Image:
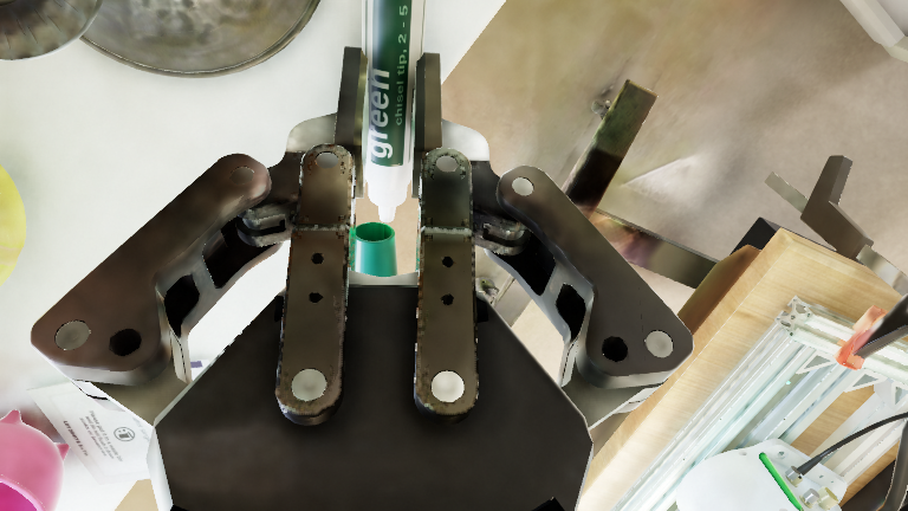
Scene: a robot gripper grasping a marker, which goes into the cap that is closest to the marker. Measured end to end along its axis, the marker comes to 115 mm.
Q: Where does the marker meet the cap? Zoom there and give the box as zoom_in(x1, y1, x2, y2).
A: zoom_in(310, 120, 450, 260)
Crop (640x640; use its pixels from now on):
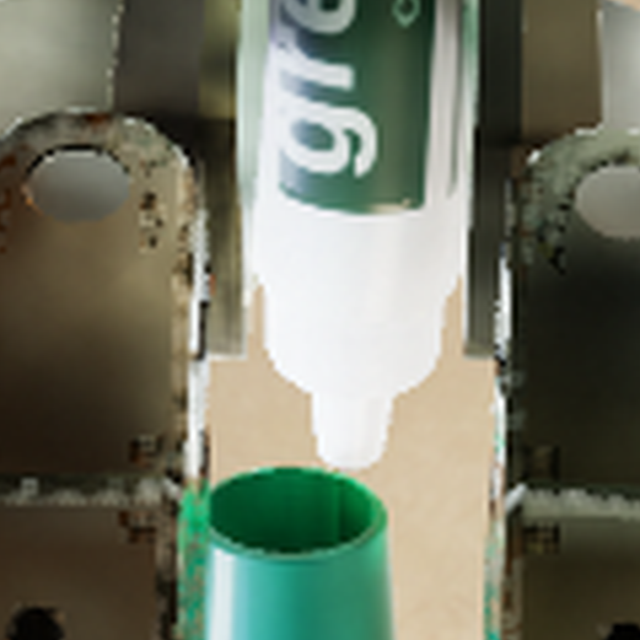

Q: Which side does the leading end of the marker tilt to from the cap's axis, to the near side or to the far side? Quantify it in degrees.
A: Far side, 13 deg

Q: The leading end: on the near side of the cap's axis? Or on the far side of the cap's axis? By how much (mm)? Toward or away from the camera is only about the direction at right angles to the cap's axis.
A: Far side, 1.9 mm

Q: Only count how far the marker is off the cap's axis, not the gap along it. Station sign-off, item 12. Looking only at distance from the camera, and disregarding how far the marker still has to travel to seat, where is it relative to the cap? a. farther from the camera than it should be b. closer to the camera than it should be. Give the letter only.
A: a
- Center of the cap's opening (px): (290, 510)
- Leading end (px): (349, 467)
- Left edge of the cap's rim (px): (204, 509)
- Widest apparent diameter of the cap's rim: 170 px
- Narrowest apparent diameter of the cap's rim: 84 px
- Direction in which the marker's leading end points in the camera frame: [-0.11, 0.70, 0.70]
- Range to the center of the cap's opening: 22.0 cm
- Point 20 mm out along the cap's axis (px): (292, 276)
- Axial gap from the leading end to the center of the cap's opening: 2.9 mm
